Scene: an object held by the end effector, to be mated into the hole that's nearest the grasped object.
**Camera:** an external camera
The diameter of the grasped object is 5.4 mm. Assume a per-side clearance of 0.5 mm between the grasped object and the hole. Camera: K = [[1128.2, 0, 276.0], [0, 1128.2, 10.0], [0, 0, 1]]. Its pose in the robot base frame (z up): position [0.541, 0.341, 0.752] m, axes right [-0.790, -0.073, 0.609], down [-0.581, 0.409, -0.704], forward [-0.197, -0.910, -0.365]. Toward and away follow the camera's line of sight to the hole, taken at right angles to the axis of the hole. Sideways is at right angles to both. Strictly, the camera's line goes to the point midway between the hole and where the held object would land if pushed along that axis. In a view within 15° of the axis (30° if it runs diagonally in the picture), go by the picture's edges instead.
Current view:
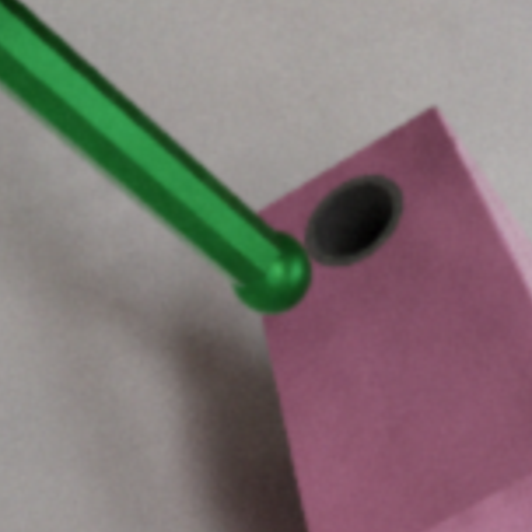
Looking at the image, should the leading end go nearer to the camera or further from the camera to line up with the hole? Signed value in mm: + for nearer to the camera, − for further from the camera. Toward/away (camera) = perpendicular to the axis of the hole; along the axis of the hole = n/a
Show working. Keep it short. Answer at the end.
Leading end at (295, 293), hole at (353, 219)
Gap along the axis ≈ 3.0 mm
Pushed straight in, it lands at (317, 318)
Its miss has a component of 49.7 px nearer to the camera
Scale that way ≈ 9.93 px/mm
Offset = 49.7 / 9.93 = 5.0 mm
Answer: -5.0
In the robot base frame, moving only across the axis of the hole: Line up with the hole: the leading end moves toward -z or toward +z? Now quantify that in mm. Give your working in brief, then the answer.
Move to the right ≈ 6.3 mm, along [-0.24, -0.42, 0.88]
Move further from the camera ≈ 5.0 mm, along [0.34, -0.88, -0.33]
z: 6.3 × 0.88 + 5.0 × -0.33 = 3.9 mm
Answer: +z, 3.9 mm
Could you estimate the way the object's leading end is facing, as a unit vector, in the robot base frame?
[-0.94, -0.22, -0.26]
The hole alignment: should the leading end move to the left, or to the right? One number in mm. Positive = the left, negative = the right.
-6.3
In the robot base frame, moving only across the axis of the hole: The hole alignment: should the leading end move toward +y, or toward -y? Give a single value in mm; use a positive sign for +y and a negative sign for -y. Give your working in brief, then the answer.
Move to the right ≈ 6.3 mm, along [-0.24, -0.42, 0.88]
Move further from the camera ≈ 5.0 mm, along [0.34, -0.88, -0.33]
y: 6.3 × -0.42 + 5.0 × -0.88 = -7.0 mm
Answer: -7.0
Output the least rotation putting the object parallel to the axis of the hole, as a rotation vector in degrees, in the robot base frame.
[1, -5, 0]
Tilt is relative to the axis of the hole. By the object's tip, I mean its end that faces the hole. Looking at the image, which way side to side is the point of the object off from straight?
Right
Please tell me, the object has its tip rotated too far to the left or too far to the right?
Too far to the right.
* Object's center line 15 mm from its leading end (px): (144, 162)
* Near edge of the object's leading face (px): (310, 313)
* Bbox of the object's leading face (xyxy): [266, 261, 325, 326]
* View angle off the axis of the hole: 49°
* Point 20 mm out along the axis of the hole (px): (197, 29)
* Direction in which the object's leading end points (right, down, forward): [0.60, 0.64, 0.48]
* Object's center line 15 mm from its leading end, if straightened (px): (164, 150)
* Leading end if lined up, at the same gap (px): (332, 194)
